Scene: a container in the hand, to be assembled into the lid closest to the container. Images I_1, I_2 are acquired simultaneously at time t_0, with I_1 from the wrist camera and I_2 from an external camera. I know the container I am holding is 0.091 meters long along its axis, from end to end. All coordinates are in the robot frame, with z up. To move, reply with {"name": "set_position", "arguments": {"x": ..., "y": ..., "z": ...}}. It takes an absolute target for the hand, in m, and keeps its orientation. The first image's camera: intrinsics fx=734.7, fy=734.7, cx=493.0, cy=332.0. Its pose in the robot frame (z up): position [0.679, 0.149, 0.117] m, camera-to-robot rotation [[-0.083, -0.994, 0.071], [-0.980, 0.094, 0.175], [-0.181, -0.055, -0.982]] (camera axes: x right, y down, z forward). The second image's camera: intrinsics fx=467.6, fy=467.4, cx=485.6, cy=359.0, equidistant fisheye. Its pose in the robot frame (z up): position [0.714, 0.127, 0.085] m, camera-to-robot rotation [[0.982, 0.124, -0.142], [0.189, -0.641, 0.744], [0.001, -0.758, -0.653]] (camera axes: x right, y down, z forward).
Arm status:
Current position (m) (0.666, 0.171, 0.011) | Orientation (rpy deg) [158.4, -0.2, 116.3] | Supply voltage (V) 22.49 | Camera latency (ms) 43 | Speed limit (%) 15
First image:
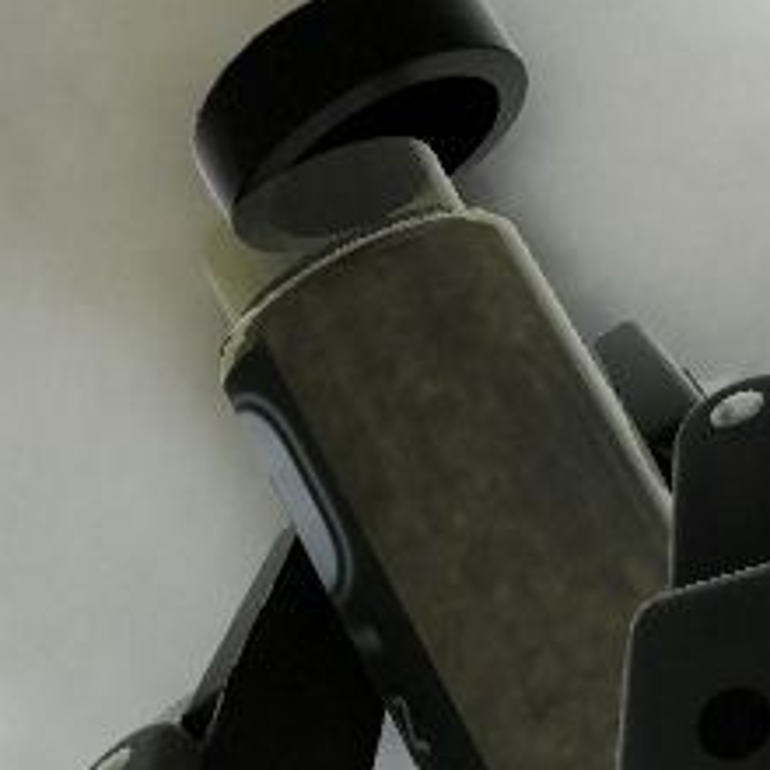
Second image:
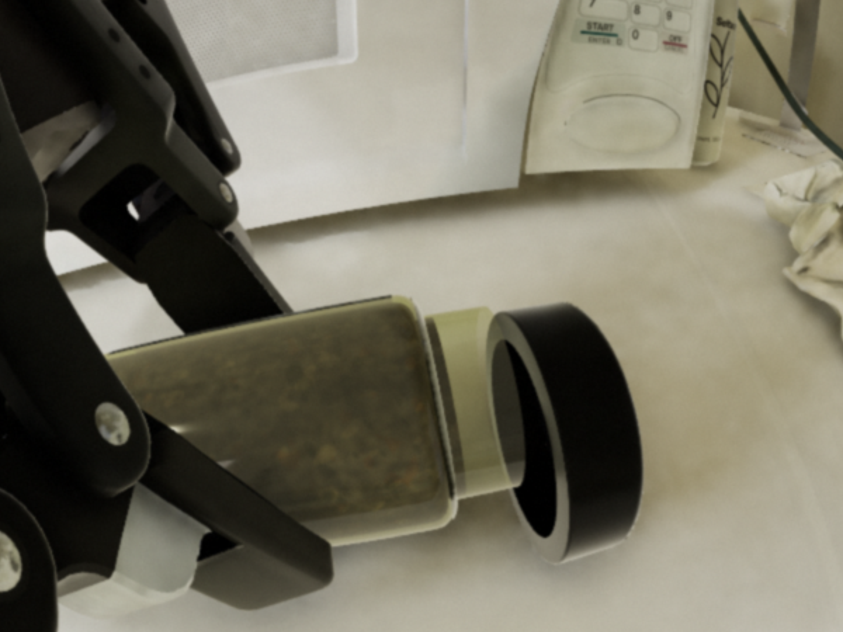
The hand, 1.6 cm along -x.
{"name": "set_position", "arguments": {"x": 0.650, "y": 0.171, "z": 0.011}}
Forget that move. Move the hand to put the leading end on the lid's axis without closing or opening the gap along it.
{"name": "set_position", "arguments": {"x": 0.671, "y": 0.161, "z": 0.011}}
